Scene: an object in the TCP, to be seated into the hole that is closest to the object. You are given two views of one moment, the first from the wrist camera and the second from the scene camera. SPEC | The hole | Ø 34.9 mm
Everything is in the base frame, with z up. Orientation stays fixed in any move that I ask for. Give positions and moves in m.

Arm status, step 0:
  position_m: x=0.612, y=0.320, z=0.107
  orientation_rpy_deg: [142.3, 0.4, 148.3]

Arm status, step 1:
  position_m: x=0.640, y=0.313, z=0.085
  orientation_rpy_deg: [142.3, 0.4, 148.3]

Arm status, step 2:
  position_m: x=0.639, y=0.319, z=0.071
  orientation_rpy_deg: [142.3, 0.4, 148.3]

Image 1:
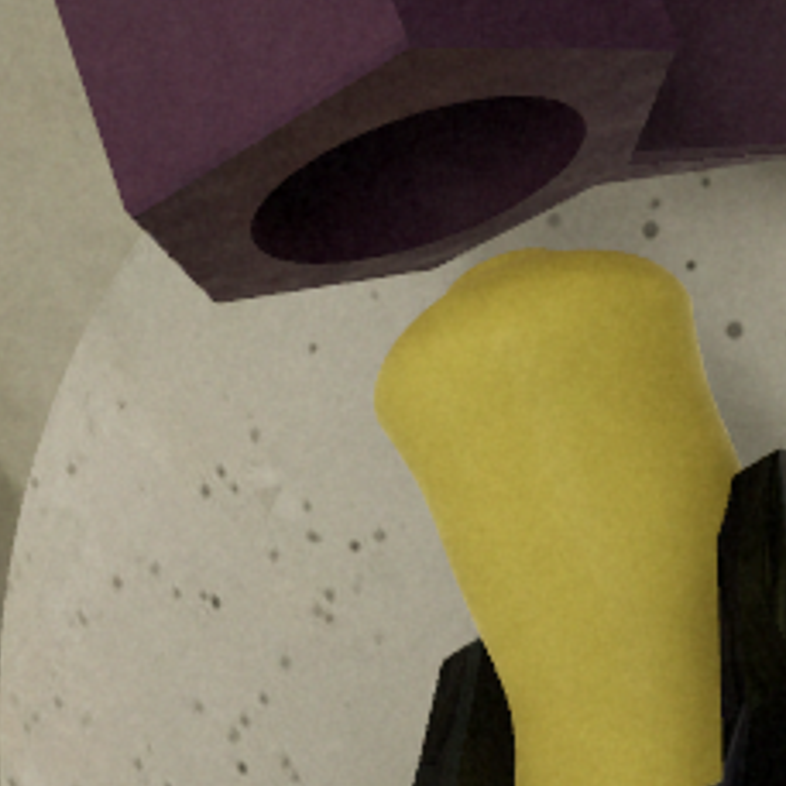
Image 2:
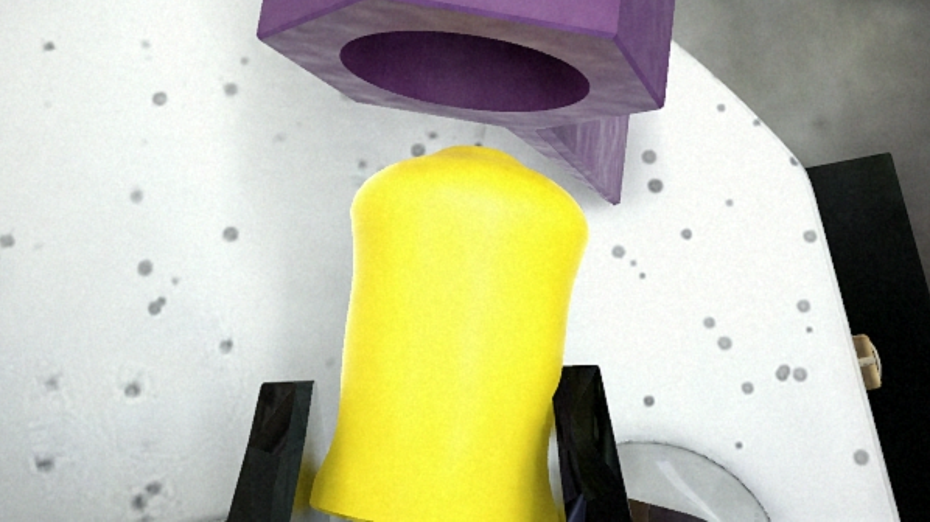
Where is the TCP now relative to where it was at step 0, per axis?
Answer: x=0.027, y=-0.001, z=-0.036
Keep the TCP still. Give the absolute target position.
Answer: x=0.639, y=0.319, z=0.071
